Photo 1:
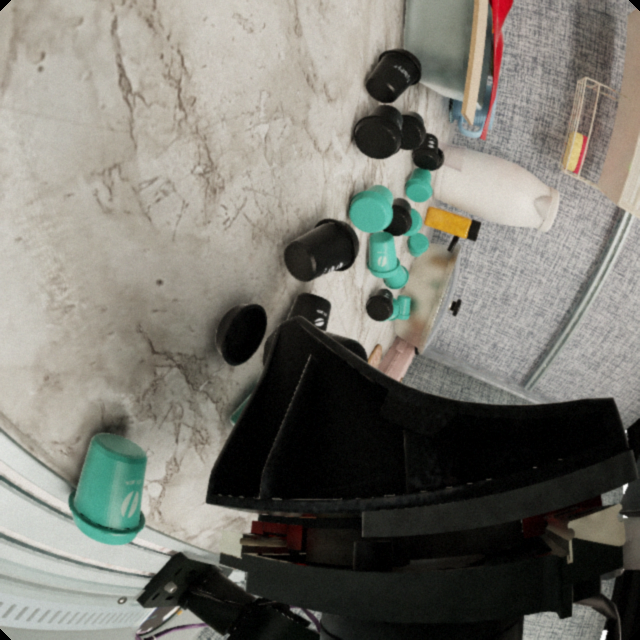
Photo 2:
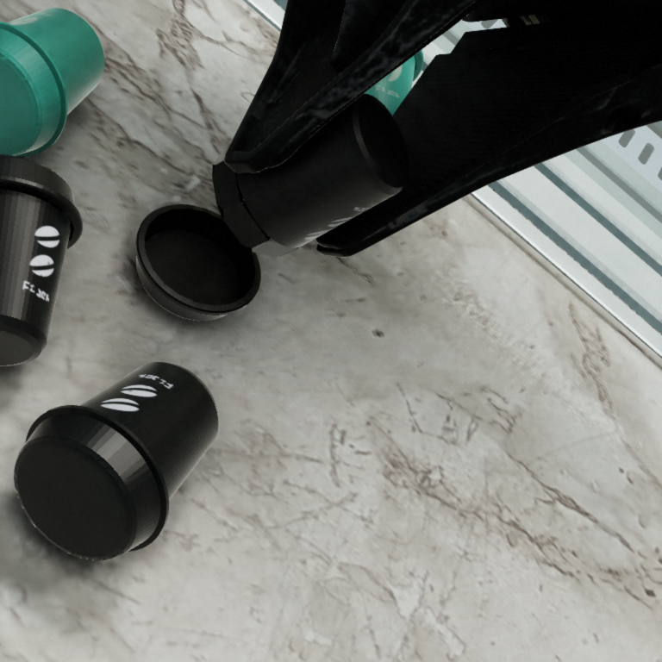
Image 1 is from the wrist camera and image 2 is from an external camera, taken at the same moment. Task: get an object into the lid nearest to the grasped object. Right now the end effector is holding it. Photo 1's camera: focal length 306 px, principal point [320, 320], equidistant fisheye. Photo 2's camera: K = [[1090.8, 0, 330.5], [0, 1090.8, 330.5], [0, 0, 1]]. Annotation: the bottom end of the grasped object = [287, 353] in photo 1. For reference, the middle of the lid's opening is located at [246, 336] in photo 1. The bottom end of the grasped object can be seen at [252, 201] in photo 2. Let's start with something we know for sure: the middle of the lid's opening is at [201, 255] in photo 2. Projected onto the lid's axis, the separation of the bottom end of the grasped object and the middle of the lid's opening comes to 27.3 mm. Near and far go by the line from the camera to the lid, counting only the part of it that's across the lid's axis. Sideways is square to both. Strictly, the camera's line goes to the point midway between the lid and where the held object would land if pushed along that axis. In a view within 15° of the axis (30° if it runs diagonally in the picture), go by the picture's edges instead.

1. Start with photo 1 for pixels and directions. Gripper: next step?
Tilt the object's back end 7 degrees toward the bottom of the picture and 25 degrees further from the camera, pivoting on its leading end. Move the object 1.7 mm toward the bottom of the picture and 2.9 mm further from the camera. Then guide it straight in.
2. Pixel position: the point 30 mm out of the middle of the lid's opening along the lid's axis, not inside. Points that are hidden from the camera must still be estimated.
[292, 359]
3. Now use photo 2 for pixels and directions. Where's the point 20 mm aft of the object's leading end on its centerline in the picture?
[313, 172]
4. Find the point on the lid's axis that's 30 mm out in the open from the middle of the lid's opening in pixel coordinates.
[245, 186]
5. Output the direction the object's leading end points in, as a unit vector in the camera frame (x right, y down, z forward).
[-0.79, 0.29, 0.54]
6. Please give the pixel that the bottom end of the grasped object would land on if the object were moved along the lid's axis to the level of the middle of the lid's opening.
[210, 263]
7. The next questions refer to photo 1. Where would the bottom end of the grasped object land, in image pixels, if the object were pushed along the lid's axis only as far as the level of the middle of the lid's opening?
[245, 332]
